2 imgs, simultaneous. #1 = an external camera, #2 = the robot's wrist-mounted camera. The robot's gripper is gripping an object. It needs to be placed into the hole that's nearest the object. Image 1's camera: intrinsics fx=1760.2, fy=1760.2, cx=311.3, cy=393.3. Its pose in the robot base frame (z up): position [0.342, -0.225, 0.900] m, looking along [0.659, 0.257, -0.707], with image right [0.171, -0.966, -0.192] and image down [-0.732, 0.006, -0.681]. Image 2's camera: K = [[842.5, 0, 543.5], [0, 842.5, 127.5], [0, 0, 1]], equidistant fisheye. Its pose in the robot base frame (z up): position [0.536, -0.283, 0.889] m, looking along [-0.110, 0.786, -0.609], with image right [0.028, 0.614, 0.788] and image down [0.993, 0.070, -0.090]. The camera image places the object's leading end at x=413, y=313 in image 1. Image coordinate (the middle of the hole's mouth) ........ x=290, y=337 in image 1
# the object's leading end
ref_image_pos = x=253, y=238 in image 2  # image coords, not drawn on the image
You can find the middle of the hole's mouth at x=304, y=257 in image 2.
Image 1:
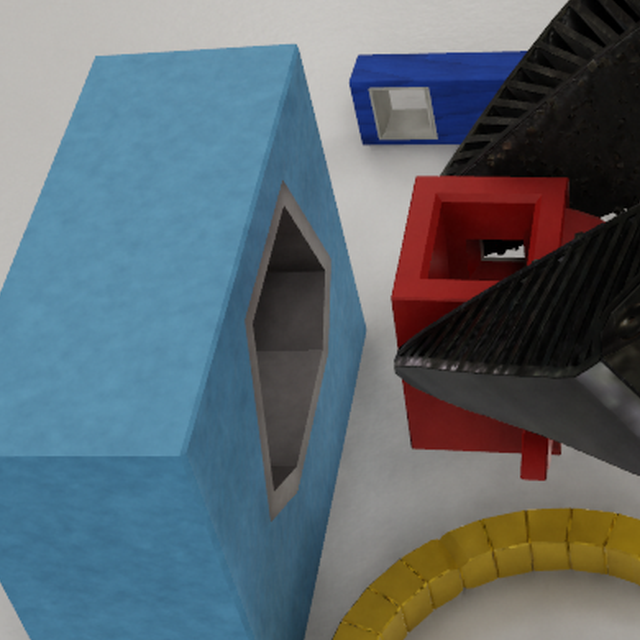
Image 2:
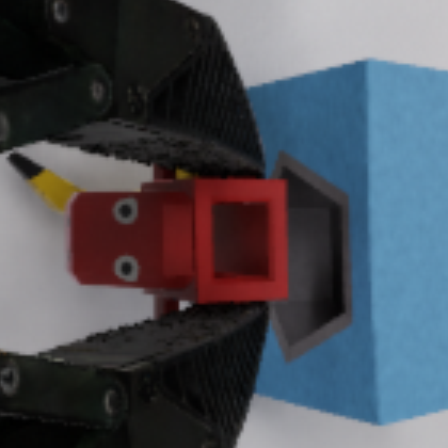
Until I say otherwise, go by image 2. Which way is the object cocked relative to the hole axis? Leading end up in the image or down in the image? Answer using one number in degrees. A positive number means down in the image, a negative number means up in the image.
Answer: 1
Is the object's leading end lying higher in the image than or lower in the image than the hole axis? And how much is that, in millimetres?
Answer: Higher, 5.6 mm
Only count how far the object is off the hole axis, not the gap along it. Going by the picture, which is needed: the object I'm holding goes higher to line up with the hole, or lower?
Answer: lower
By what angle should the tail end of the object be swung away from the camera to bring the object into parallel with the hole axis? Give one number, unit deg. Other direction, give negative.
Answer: -4
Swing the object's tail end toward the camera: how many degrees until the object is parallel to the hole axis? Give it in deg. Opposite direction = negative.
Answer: 4
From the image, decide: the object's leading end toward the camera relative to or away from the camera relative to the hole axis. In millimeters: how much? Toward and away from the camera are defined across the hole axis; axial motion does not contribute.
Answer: Toward, 11.0 mm
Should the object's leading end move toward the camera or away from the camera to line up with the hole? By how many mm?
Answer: Away, 11.0 mm
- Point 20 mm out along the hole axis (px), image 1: x=406, y=335
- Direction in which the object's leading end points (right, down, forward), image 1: [-0.98, -0.04, 0.21]
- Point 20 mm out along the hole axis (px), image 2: x=243, y=260
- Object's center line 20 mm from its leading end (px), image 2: x=181, y=239
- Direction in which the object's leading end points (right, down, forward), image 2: [0.66, 0.06, 0.75]
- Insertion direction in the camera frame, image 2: [0.61, 0.06, 0.79]
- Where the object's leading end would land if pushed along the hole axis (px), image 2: x=326, y=236
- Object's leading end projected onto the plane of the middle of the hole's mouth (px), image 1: x=270, y=317
